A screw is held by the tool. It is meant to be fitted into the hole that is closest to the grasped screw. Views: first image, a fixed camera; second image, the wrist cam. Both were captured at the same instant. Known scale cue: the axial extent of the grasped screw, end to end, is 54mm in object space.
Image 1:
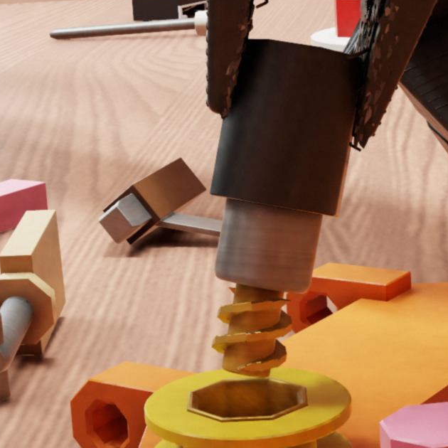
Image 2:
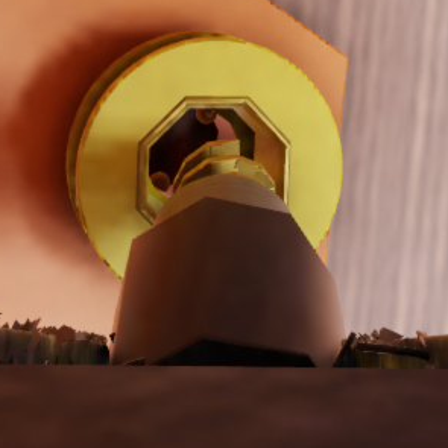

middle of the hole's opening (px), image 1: [247, 397]
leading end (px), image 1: [245, 372]
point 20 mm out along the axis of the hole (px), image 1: [240, 279]
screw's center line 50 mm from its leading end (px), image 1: [298, 72]
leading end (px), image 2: [223, 183]
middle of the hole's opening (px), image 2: [214, 175]
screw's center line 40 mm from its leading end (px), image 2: [225, 365]
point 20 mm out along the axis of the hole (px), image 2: [258, 211]
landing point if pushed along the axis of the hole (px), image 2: [215, 176]
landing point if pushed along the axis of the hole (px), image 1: [246, 397]
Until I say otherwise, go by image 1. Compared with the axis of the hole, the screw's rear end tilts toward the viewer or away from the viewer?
away
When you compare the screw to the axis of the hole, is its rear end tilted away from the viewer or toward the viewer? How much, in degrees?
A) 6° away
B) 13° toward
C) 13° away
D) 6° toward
C
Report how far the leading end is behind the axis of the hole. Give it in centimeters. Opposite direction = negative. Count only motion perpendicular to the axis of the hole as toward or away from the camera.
+0.01
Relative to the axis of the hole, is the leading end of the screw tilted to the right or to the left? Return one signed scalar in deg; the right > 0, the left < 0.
-14
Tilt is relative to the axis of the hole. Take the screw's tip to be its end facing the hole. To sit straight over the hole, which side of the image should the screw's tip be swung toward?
Right
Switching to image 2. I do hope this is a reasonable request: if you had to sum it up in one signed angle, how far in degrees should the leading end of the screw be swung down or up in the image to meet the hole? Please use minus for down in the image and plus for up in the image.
-12°
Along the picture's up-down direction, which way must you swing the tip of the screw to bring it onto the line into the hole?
Downward
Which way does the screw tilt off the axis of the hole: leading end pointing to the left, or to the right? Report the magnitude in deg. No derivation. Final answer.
right, 14°
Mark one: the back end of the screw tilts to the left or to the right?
left
